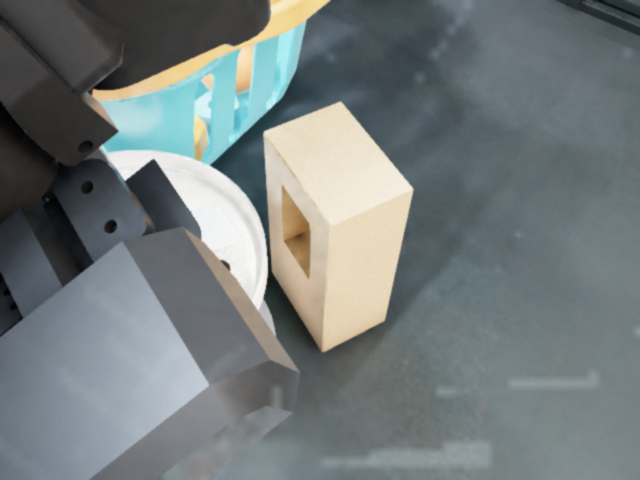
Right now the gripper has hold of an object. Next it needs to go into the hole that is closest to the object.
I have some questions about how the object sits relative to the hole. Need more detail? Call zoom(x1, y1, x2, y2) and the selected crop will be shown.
zoom(160, 110, 380, 330)
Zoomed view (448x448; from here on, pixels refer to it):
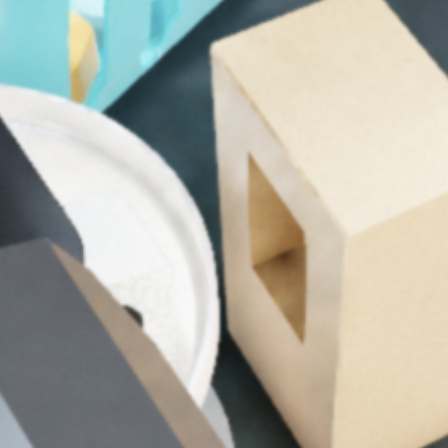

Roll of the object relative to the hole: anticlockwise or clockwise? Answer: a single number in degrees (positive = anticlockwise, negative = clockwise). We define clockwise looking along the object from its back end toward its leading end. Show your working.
Across its leading end, its midline runs from (126, 254) to (175, 328)
Matched to the hole, that would run from (126, 250) to (175, 332)
So it's rolled about 6° anticlockwise
Answer: 6

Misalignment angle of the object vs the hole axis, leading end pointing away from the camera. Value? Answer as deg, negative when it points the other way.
6

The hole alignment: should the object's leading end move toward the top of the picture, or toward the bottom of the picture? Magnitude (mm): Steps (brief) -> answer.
Leading end at (150, 290), hole at (276, 252)
Gap along the axis ≈ 25.0 mm
Pushed straight in, it lands at (267, 238)
Its miss has a component of 16.2 px toward the top of the picture
Scale that way ≈ 5.2 px/mm
Offset = 16.2 / 5.2 = 3.1 mm
Answer: Down, 3.1 mm

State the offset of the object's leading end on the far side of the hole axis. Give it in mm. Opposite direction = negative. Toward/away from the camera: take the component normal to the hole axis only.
2.2

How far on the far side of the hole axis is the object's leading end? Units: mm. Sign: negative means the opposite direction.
2.2

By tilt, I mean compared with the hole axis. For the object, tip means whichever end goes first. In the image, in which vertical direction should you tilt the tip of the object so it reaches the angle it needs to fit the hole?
Up

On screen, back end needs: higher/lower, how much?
Lower, 3°
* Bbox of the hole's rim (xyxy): [246, 148, 307, 348]
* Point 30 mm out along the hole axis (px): (134, 315)
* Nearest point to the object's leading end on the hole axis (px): (159, 304)
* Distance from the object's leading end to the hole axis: 3.8 mm
